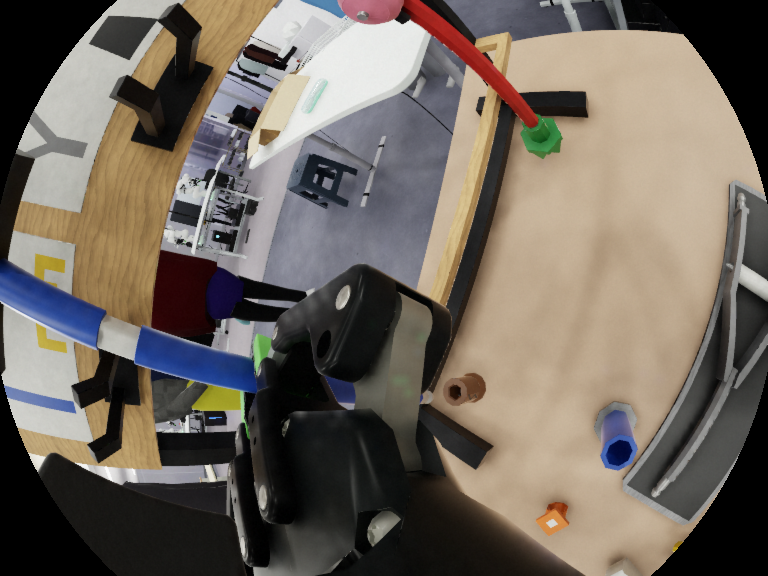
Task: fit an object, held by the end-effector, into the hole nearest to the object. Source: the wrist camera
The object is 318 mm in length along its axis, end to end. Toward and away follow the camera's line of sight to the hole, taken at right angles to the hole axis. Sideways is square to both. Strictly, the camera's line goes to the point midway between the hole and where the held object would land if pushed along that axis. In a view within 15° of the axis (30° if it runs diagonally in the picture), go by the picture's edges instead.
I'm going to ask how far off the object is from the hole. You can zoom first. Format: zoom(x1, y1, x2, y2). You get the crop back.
zoom(390, 340, 490, 440)
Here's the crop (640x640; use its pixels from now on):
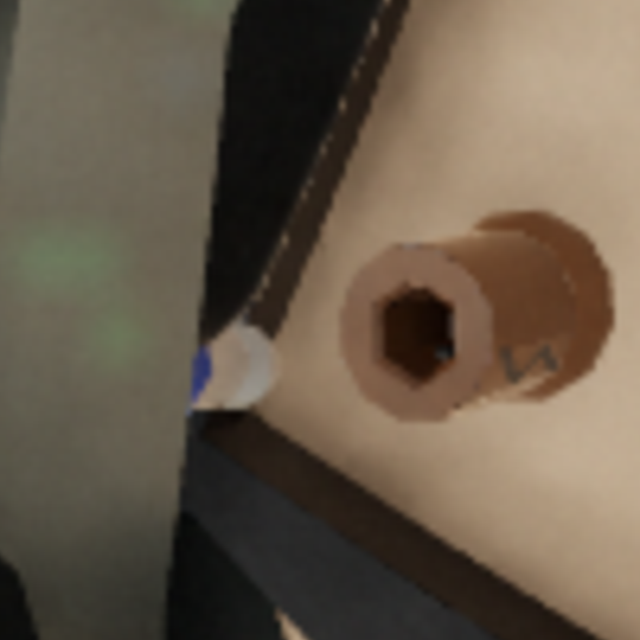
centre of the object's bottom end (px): x=256, y=366
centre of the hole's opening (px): x=410, y=332
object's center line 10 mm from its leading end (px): x=217, y=364
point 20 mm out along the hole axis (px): x=342, y=353
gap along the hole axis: 36.0 mm
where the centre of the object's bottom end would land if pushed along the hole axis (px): x=387, y=328
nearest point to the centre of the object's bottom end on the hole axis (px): x=280, y=371
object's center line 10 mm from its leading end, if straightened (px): x=213, y=377
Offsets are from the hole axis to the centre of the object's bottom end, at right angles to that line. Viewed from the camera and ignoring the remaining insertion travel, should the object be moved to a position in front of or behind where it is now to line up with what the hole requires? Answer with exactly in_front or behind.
in_front
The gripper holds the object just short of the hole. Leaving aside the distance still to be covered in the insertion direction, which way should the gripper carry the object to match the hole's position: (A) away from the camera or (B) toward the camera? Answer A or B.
B
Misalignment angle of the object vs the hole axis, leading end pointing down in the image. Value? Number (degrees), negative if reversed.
9
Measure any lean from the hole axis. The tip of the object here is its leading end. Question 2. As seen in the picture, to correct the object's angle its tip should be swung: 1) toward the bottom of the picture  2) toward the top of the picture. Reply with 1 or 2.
2
